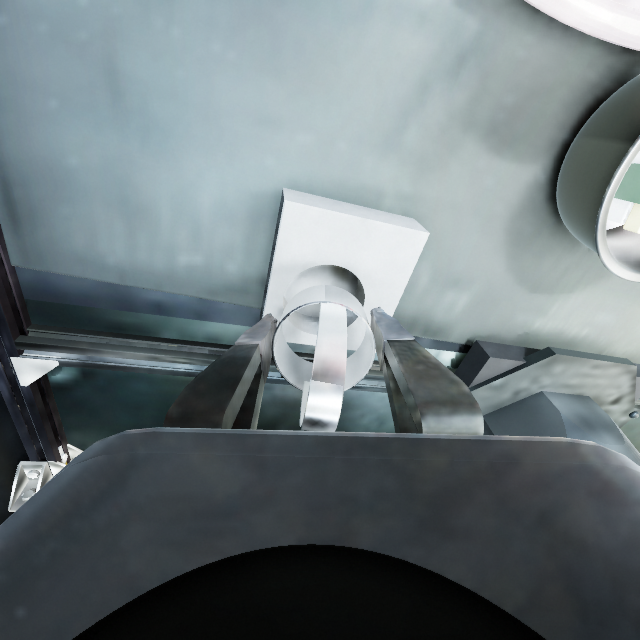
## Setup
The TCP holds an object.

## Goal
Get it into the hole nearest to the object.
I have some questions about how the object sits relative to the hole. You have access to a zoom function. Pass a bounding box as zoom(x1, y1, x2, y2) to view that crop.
zoom(180, 230, 490, 540)
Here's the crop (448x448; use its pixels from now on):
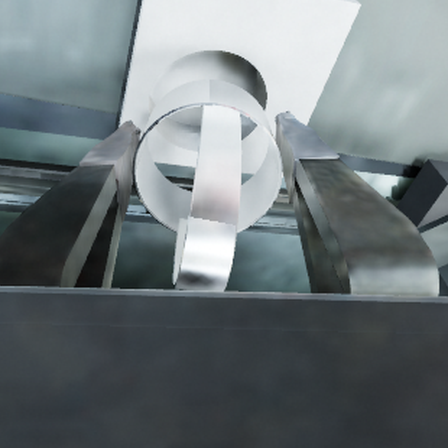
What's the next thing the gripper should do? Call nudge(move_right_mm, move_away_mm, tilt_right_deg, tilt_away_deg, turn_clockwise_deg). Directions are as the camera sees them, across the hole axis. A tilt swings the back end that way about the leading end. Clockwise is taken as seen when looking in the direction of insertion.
nudge(3.6, 1.3, 5, 16, 0)
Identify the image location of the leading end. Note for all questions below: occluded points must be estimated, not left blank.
(208, 140)
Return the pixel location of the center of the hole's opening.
(208, 104)
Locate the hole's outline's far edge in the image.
(218, 150)
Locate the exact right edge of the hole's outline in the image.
(267, 91)
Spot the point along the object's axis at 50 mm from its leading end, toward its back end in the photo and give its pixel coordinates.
(206, 202)
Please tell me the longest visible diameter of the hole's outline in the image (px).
119 px
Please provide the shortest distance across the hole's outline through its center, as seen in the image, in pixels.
100 px
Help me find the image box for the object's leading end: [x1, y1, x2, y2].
[145, 79, 270, 195]
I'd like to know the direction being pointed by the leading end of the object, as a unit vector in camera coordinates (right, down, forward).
[0.02, -0.35, 0.94]
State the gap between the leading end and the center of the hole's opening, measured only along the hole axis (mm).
27.2 mm
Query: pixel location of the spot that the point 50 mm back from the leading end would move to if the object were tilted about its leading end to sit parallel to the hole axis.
(228, 235)
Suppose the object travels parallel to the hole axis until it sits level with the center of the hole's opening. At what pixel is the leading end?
(200, 104)
